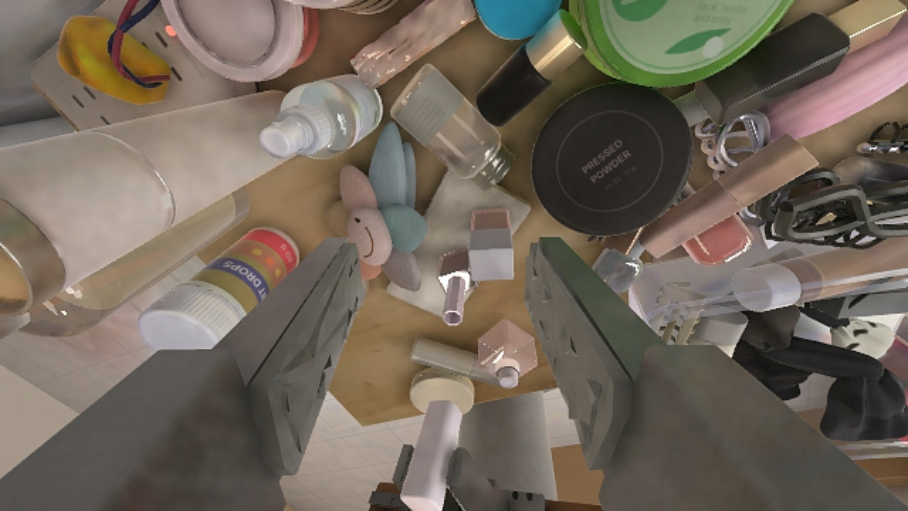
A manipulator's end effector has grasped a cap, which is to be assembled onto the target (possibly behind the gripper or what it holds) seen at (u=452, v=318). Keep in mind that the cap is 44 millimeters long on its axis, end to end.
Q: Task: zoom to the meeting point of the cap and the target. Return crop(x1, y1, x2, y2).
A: crop(300, 160, 610, 470)
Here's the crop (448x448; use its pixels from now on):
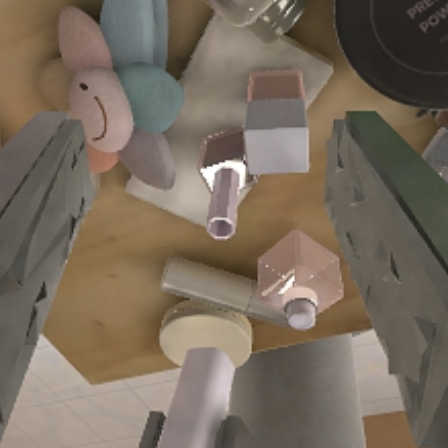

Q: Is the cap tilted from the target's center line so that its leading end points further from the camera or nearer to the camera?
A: nearer

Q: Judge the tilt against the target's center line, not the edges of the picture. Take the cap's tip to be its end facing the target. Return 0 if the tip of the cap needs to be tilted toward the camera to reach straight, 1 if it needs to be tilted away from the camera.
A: 1

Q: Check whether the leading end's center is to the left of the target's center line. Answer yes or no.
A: no

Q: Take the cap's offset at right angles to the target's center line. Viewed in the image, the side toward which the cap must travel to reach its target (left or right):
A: Left

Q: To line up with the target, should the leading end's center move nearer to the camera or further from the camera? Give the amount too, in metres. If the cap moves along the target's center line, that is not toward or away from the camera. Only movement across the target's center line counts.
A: nearer, 0.004 m

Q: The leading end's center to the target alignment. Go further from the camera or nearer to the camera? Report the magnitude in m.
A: nearer, 0.004 m

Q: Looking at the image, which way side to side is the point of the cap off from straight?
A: Right

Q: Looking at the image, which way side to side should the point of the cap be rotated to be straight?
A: Left
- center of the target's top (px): [220, 228]
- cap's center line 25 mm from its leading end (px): [191, 433]
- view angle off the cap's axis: 61 deg
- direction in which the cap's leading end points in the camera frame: [0.22, -0.56, 0.80]
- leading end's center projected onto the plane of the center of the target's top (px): [225, 234]
